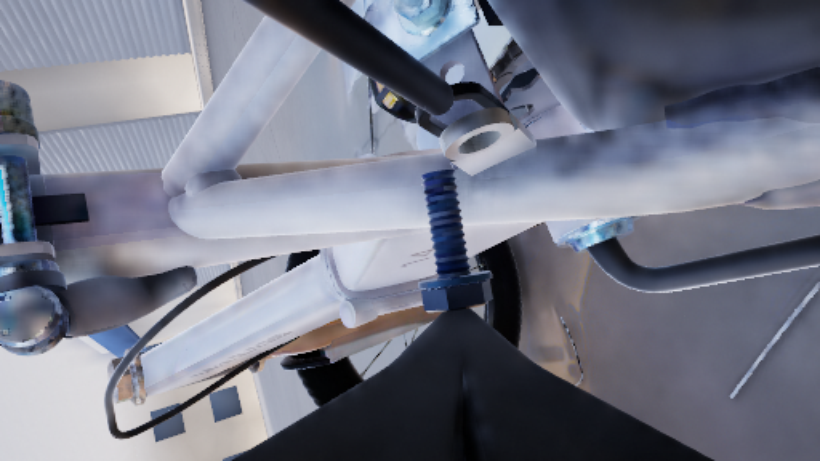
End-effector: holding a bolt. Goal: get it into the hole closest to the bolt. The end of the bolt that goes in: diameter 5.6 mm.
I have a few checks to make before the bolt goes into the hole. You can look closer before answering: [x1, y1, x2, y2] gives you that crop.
[280, 100, 580, 400]
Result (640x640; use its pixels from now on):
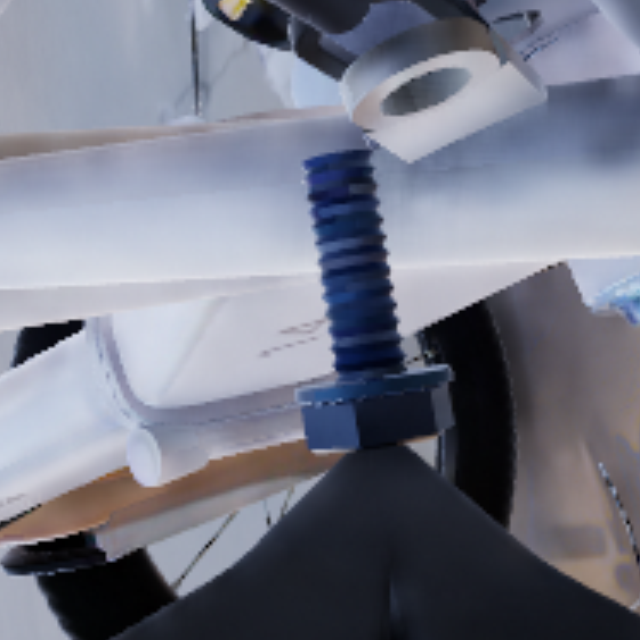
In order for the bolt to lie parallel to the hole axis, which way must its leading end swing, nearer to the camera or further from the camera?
further
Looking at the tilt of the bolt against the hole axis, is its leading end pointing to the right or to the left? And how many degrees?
11° right
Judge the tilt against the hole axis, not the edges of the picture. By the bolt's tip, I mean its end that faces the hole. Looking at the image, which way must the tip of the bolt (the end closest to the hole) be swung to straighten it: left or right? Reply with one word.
left
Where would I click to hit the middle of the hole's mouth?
(425,92)
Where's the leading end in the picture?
(336,158)
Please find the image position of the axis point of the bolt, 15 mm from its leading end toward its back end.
(367,351)
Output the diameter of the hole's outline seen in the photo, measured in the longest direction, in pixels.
95
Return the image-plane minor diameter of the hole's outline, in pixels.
34
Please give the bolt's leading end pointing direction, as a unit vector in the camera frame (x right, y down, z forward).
[-0.15, -0.99, 0.06]
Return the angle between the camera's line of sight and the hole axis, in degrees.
68
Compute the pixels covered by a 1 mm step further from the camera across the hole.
4.8
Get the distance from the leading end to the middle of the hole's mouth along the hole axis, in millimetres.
2.6
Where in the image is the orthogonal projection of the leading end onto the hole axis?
(437,122)
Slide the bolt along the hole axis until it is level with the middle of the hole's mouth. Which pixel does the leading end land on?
(325,128)
